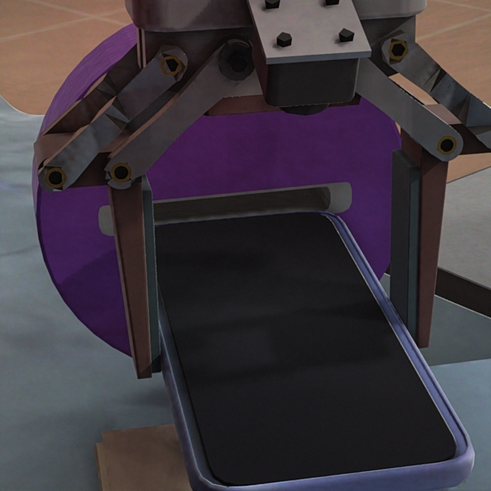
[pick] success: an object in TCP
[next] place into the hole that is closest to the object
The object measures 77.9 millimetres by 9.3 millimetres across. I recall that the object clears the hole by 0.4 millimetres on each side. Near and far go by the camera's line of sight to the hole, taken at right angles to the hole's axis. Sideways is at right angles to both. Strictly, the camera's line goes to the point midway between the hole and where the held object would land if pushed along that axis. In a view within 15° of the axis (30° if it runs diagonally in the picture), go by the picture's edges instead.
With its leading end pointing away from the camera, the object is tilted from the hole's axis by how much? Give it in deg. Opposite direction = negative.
-2.1

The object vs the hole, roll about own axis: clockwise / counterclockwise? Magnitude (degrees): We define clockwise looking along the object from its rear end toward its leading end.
0.5° clockwise

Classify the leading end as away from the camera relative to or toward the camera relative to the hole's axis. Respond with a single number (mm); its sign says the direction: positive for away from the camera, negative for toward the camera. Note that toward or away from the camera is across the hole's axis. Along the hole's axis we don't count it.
5.1

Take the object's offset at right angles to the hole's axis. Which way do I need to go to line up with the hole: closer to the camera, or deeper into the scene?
Closer to the camera.

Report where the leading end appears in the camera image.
(234, 225)

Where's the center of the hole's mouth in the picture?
(227, 208)

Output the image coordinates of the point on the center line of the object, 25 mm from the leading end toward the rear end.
(247, 256)

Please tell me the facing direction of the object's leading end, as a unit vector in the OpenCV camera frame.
[-0.19, -0.44, 0.88]

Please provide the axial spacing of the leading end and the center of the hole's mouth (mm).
5.1

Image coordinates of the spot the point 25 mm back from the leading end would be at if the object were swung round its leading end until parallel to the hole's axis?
(247, 253)

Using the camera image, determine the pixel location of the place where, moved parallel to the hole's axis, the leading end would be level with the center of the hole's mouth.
(231, 220)

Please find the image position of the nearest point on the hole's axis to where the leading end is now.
(229, 214)
